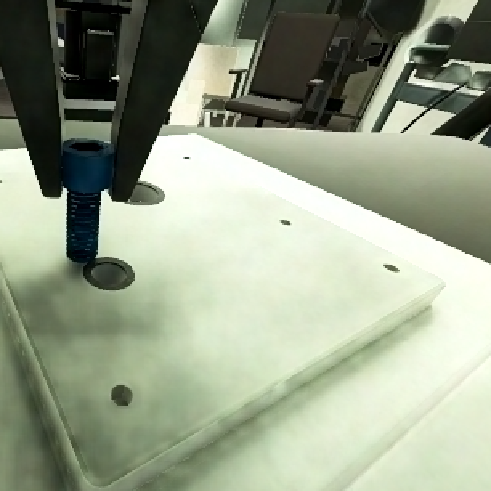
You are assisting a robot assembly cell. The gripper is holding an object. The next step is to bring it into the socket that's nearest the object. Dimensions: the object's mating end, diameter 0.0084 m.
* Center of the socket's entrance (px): (109,272)
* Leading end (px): (81,254)
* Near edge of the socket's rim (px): (108,284)
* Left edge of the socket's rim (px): (91,271)
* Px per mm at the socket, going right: 4.0
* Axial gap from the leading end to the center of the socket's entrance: 0.7 mm
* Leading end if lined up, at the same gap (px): (109,270)
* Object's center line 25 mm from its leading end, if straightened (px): (87,164)
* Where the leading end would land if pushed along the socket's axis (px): (81,256)

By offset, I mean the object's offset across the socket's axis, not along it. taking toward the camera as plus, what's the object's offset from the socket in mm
-5.6 mm
